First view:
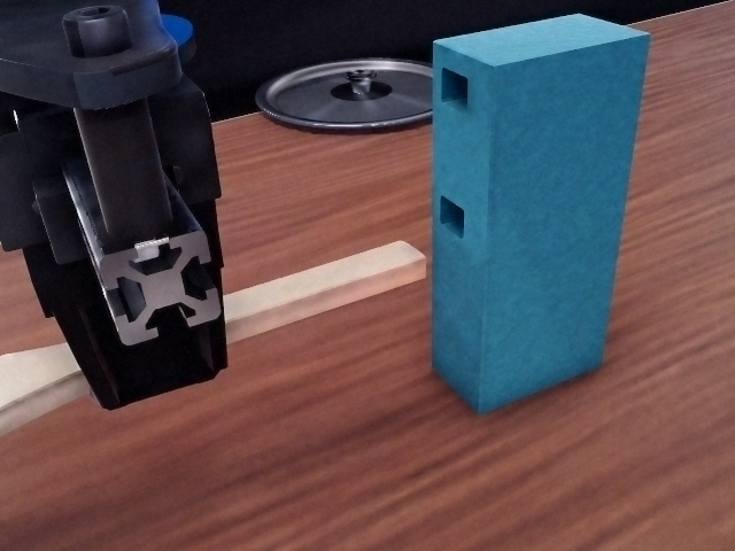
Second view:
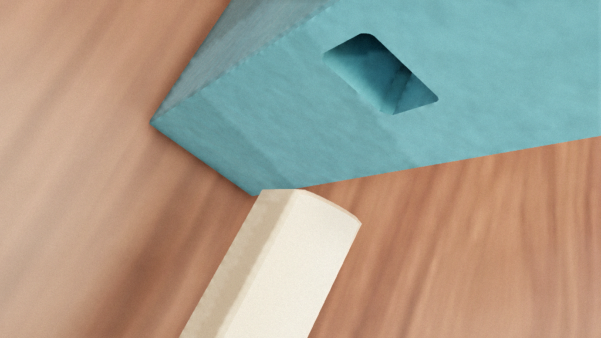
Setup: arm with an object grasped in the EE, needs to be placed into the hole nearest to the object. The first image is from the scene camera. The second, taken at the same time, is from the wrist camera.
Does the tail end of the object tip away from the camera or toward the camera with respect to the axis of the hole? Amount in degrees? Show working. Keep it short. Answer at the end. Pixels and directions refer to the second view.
If it were straight, the object would be seen about 69° from end-on
It's seen about 70° from end-on
Its tail end leans 70 - 69 = 1° away from the camera, so its leading end points toward the camera
So: 1° away

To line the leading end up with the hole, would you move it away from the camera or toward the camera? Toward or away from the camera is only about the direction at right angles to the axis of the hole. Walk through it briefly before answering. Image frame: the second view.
The second view: leading end at (316, 198), hole at (377, 77)
The first view: leading end at (417, 258), hole at (451, 217)
Let g be the gap along the axis, d the offset away from the second view's camera, and s the offset to the right in the second view
s ≈ -0.2 mm
In the second view it looks 11.6 mm out along the axis: 0.82 g + 0.57 d = 11.6
In the first view it looks 6.0 mm across the axis (down is positive): 1.0 d + 0.07 s = 6.0
Solving: g = 10.0 mm, d = 6.0 mm
So: Toward

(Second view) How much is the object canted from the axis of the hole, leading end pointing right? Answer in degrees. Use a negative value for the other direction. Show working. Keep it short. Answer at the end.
Leading end at (316, 198)
10 mm back along its center line: (265, 302)
If it were straight, that would be at (265, 302)
The difference has a component of 0.4 px left
At about 12.41 px/mm, that's 0.4 / 12.41 = 0.0 mm
Its tail end leans asin(0.0 / 10) = 0° that way
So: 0

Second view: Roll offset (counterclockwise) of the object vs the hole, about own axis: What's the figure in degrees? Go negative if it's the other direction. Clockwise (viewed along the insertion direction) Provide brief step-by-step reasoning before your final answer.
Across its leading end, its midline runs from (287, 174) to (343, 220)
Matched to the hole, that would run from (285, 174) to (346, 220)
So it's rolled about 6° clockwise
So: -6
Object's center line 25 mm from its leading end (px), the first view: (303, 294)
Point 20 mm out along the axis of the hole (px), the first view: (365, 242)
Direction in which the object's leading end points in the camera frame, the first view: [0.88, -0.28, 0.37]
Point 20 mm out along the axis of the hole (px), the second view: (272, 292)
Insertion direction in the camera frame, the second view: [0.42, -0.82, 0.39]
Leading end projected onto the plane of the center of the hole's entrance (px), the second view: (359, 110)
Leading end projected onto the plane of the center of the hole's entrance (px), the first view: (458, 245)
